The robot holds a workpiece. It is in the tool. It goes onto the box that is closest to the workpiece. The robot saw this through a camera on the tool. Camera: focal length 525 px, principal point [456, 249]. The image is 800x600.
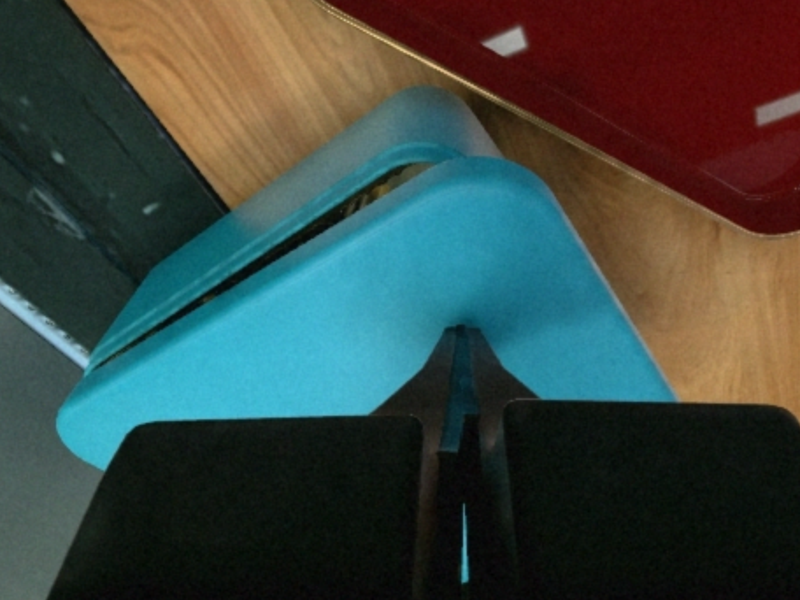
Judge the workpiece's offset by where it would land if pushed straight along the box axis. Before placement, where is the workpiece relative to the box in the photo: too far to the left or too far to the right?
It's too far to the right.
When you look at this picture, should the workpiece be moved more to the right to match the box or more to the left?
left
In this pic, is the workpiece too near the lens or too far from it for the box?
Too near
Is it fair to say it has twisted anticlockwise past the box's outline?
No
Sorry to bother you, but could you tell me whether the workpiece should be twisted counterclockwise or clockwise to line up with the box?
Counterclockwise
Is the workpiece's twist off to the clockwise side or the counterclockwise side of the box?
clockwise
